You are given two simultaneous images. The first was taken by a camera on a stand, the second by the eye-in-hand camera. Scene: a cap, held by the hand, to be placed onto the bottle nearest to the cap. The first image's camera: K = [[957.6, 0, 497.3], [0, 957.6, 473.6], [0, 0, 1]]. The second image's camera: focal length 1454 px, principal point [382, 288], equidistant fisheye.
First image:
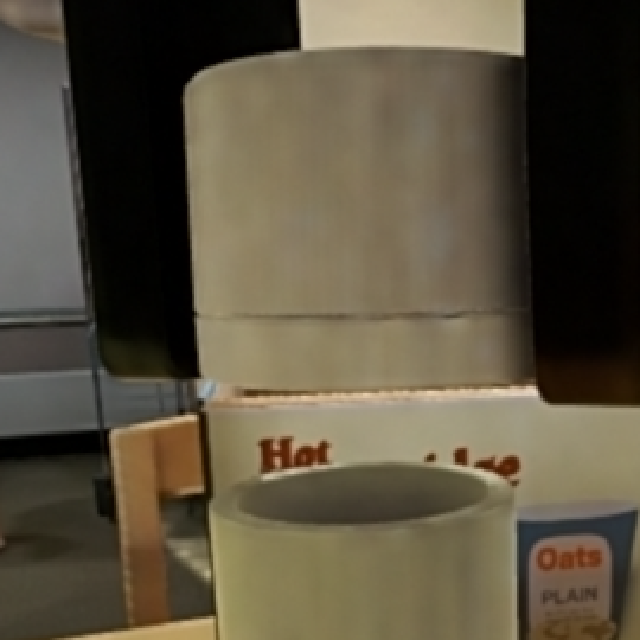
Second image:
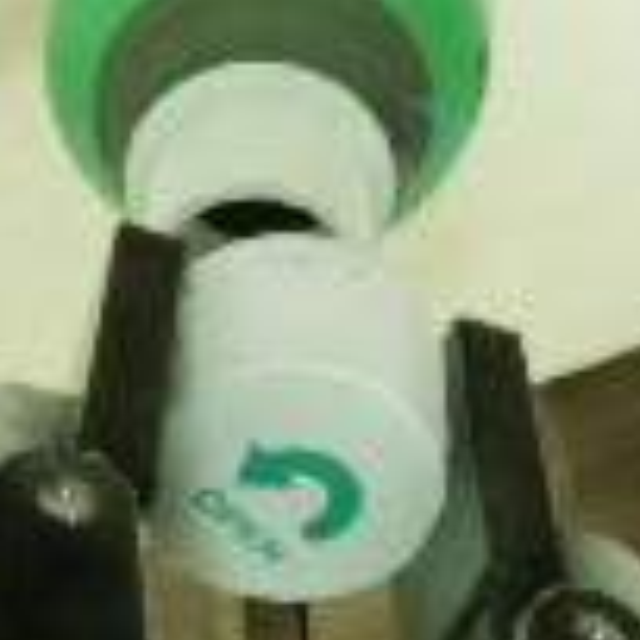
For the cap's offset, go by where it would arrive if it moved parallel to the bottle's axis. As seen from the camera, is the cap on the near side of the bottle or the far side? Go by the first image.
near
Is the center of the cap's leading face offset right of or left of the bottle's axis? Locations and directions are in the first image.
right
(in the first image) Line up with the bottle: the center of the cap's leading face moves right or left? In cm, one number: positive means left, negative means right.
+0.36
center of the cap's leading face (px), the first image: [403, 365]
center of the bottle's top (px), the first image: [364, 490]
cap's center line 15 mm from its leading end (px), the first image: [394, 167]
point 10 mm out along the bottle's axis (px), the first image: [358, 371]
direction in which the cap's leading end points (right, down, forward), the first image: [0.02, 0.98, 0.22]
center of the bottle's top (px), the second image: [254, 283]
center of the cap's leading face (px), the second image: [291, 358]
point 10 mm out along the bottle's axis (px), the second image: [252, 337]
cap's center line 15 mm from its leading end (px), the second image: [290, 454]
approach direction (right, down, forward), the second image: [-0.05, -0.56, 0.82]
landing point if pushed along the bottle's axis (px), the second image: [291, 299]
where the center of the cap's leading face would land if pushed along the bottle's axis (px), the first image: [408, 496]
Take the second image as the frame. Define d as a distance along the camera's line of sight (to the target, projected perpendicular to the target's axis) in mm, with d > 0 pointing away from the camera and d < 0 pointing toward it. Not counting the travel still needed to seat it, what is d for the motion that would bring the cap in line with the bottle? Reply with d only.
-2.1
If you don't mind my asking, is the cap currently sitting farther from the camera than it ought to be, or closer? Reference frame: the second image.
farther
